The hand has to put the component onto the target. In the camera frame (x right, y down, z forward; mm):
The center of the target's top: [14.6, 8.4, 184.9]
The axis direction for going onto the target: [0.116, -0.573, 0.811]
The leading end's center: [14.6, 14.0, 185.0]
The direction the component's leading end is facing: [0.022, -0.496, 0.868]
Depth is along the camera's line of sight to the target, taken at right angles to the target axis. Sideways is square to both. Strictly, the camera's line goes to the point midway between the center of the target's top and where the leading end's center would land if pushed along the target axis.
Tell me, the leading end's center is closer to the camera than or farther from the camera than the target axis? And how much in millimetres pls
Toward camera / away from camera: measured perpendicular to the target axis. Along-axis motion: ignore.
farther, 4.7 mm

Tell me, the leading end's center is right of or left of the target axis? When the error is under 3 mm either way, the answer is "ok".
ok

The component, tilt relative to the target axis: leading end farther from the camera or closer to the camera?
farther

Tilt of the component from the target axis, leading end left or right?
left
